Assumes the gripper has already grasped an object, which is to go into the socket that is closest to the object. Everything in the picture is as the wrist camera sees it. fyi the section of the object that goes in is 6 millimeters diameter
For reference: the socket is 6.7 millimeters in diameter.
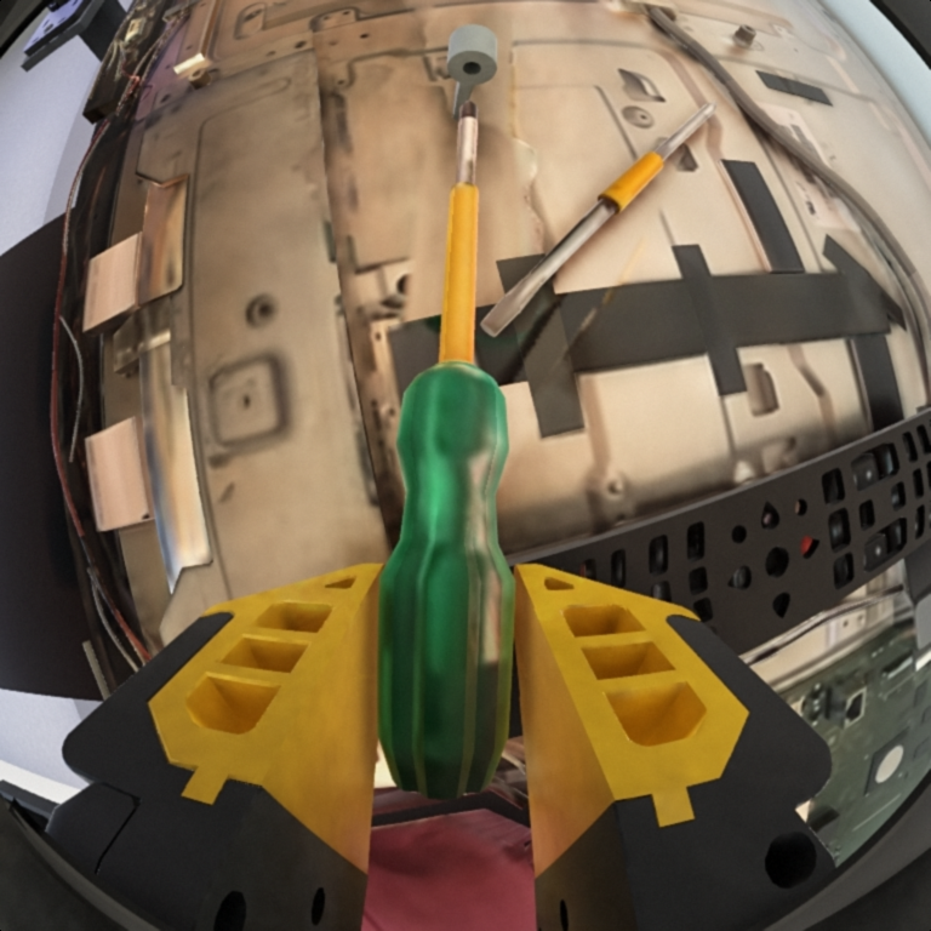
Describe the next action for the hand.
Swing the object's back end 10.2 degrees to the far side, pivoting on its leading end. Shift the object 3 mm to the far side. Then slide it straight in.
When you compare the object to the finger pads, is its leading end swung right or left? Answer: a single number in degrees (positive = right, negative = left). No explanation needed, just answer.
2.2
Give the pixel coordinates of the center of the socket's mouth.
(471, 68)
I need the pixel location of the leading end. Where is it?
(469, 102)
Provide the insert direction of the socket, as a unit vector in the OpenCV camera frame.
[0.03, -1.00, 0.04]
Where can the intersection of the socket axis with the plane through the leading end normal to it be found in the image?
(470, 107)
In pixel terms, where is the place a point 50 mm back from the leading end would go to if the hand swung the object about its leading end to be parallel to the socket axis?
(464, 215)
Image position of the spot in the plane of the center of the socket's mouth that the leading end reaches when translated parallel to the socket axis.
(471, 63)
